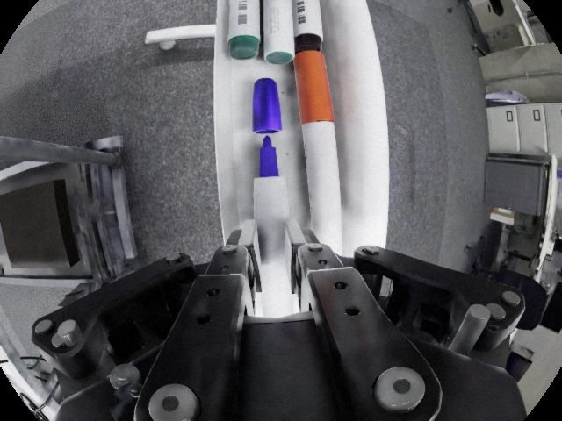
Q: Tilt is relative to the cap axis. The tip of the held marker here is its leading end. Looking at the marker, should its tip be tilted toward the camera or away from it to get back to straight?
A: toward

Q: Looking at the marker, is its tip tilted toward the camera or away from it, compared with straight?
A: away

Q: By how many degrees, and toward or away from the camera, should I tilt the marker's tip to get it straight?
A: 5.9 degrees, toward the camera.
